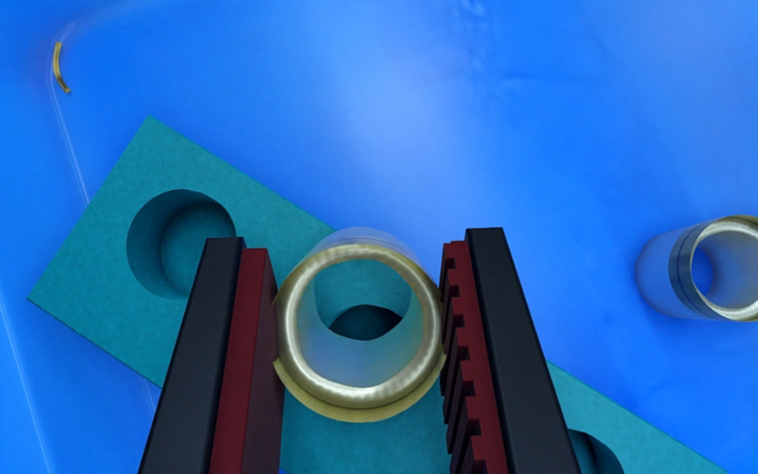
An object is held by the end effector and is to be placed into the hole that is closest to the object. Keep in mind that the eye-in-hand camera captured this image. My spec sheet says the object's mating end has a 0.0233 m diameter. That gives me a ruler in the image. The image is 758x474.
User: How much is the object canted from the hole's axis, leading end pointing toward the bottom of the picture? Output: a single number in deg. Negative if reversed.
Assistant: -11

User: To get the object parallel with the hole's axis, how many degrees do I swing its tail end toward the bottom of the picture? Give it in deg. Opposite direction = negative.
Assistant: -11

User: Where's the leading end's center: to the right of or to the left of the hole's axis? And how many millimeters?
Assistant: right, 0.2 mm

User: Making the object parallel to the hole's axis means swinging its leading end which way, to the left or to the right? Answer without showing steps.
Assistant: right

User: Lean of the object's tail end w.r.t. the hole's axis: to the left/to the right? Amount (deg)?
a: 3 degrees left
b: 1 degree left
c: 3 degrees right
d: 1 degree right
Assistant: c

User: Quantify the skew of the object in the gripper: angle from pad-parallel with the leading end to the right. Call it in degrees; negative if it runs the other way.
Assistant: 0

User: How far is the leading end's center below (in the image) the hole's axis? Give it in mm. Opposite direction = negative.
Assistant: -14.4

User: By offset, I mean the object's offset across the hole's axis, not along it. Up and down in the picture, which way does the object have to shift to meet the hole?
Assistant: Down

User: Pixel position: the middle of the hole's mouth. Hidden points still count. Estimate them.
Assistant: [367, 362]

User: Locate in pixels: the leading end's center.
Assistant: [362, 291]

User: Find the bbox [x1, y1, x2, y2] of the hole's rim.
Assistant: [309, 305, 425, 422]

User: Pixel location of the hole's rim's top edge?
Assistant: [367, 304]

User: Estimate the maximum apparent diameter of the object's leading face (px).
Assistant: 131 px

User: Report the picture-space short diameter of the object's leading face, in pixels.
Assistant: 127 px

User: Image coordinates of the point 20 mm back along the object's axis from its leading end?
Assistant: [360, 316]

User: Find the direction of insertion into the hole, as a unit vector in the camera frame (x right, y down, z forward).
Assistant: [0.04, 0.11, 0.99]

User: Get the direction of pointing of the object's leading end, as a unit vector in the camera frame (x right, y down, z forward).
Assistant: [-0.01, -0.09, 1.00]

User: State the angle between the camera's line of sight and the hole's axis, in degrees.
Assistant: 7 degrees

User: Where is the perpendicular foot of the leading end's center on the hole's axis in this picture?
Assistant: [361, 373]

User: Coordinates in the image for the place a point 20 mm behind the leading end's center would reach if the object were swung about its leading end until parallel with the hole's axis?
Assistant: [352, 289]

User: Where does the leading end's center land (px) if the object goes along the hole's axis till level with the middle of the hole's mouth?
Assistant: [368, 292]

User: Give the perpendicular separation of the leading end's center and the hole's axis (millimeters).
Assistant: 14.4 mm
